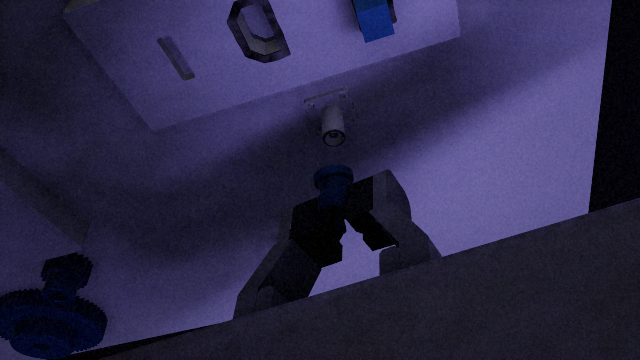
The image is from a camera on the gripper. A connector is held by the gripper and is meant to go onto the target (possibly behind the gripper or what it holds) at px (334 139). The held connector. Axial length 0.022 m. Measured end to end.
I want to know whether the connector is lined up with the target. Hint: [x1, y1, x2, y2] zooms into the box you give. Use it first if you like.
[220, 120, 380, 280]
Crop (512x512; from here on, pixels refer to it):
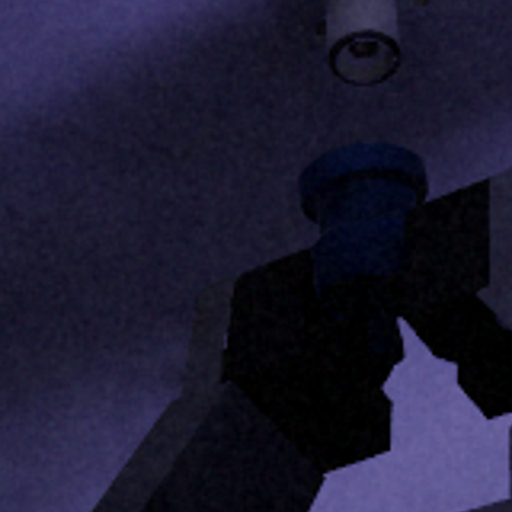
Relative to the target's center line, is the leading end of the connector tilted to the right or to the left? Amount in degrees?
3 degrees left
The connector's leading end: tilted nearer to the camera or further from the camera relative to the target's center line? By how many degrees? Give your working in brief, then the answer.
Leading end at (361, 174)
20 mm back along its center line: (386, 343)
If it were straight, that would be at (374, 321)
The difference has a component of 27.6 px further from the camera
At about 6.2 px/mm, that's 27.6 / 6.2 = 4.5 mm
Its tail end leans asin(4.5 / 20) = 13° that way, so its leading end points nearer to the camera
=> 13 degrees nearer
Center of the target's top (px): (365, 60)
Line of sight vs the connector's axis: 59 degrees
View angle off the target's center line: 42 degrees
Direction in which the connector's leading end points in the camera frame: [-0.11, -0.86, 0.50]
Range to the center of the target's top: 18.0 cm
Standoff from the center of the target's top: 17.8 mm
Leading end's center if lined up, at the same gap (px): (376, 173)
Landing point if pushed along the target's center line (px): (351, 62)
